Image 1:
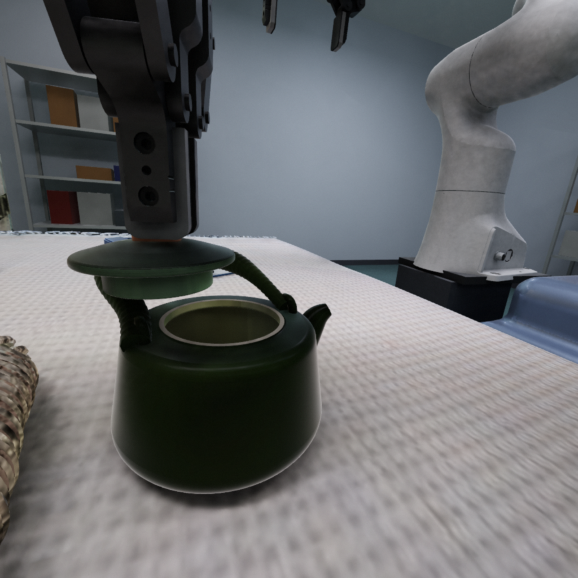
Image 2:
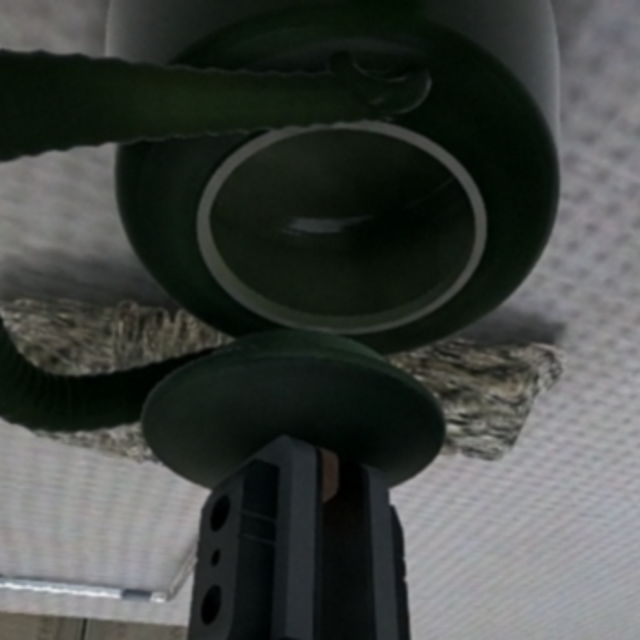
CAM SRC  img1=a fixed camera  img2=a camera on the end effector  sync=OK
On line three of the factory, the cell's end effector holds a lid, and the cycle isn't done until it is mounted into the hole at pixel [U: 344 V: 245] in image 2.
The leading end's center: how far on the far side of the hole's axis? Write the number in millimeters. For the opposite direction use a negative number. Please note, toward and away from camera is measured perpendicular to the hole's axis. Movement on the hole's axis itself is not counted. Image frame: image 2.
25
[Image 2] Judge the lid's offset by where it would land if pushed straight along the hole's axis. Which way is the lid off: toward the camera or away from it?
Away from the camera, 25 mm.
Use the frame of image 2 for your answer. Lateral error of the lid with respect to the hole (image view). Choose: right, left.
Left
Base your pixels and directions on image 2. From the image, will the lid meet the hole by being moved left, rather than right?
No
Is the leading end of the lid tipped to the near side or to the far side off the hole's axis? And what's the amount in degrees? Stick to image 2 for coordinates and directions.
Near side, 1 degree
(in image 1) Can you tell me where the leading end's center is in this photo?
[161, 284]
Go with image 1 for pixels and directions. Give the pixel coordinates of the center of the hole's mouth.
[224, 317]
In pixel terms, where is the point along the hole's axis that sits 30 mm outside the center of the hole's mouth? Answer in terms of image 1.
[224, 254]
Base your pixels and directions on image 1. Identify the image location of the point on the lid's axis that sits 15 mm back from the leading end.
[158, 248]
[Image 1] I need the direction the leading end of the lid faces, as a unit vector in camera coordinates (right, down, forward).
[-0.04, 0.96, 0.28]
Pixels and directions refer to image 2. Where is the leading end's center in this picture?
[299, 389]
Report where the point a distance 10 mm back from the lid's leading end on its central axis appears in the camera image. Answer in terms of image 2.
[298, 429]
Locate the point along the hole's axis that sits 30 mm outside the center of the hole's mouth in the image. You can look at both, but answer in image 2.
[349, 367]
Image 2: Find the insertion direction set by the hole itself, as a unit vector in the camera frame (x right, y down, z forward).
[-0.07, -0.86, 0.50]
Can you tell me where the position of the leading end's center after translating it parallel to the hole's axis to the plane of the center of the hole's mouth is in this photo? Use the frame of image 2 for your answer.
[299, 324]
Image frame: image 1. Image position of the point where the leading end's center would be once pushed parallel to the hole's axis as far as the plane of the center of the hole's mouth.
[163, 323]
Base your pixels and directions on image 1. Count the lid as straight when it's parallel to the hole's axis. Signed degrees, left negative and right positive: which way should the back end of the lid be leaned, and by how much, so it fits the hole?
+2°
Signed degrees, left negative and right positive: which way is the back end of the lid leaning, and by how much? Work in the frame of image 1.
-2°
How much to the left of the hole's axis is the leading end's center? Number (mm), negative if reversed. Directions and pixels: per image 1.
26
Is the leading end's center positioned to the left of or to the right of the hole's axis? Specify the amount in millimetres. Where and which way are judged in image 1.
Left, 26 mm
